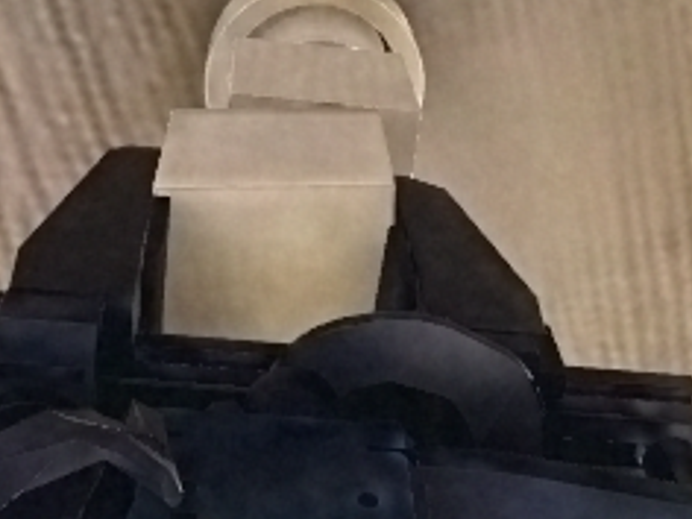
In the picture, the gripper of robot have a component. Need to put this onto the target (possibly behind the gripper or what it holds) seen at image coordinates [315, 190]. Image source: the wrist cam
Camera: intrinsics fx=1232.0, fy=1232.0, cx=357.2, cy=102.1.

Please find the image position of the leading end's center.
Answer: (276, 196)
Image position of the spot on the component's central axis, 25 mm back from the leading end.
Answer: (276, 272)
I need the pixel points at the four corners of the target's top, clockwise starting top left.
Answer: (228, 92), (423, 109), (397, 282), (212, 268)
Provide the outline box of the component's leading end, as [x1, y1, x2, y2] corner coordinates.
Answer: [171, 105, 379, 284]
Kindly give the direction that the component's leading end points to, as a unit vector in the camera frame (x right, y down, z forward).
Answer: [-0.06, -0.33, 0.94]
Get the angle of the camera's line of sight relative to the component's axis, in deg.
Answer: 24 deg
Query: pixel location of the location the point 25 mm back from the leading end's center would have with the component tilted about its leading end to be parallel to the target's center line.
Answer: (278, 273)
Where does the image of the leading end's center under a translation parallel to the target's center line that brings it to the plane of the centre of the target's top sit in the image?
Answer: (276, 190)
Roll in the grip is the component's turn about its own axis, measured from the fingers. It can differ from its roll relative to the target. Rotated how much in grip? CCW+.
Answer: +6°
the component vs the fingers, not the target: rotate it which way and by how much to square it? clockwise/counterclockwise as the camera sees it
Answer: clockwise, 6°
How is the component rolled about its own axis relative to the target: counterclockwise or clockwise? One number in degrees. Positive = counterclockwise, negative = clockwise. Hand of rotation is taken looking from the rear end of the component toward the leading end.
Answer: 6
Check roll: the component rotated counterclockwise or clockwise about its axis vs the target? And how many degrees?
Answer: counterclockwise, 6 deg
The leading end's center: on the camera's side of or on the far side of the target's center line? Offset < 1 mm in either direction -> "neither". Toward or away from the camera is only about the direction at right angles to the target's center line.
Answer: neither
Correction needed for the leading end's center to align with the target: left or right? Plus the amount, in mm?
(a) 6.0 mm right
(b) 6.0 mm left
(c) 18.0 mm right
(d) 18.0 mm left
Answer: a
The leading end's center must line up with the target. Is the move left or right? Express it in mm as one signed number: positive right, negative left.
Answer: 6.0
